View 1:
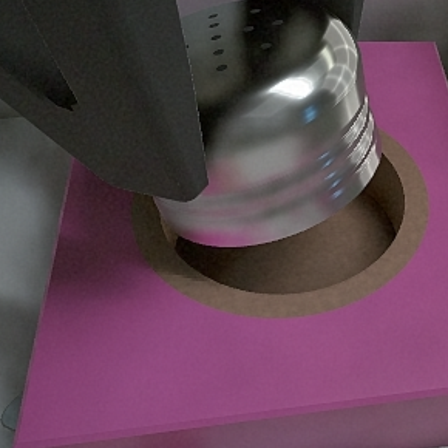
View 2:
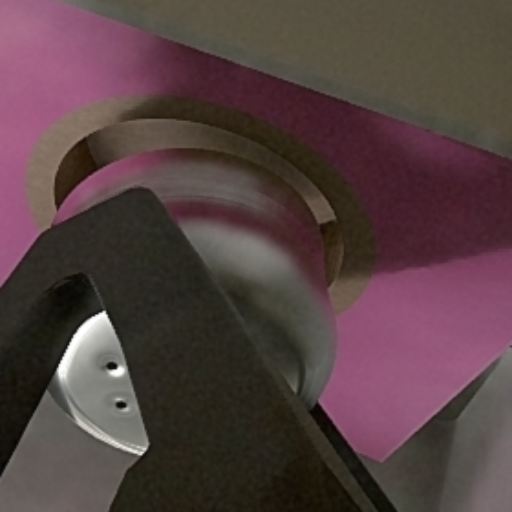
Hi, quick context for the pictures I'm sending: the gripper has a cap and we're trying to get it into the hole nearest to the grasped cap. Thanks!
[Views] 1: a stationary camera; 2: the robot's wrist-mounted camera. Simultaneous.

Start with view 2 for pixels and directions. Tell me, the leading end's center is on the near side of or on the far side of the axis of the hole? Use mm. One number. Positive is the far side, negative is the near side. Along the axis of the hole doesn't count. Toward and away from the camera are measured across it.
-2
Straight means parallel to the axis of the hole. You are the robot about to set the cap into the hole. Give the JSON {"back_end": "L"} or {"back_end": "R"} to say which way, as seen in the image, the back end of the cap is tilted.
{"back_end": "R"}
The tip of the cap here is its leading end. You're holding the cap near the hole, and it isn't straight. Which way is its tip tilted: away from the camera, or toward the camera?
away
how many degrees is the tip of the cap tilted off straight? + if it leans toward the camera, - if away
-14°
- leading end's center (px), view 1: (272, 167)
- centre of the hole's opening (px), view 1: (287, 196)
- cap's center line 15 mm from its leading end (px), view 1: (235, 80)
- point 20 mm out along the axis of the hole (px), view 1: (280, 96)
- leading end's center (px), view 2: (184, 258)
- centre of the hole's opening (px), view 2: (194, 226)
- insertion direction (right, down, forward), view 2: [0.32, -0.74, 0.59]
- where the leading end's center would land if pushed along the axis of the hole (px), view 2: (198, 217)
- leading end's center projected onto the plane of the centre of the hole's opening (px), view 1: (274, 198)
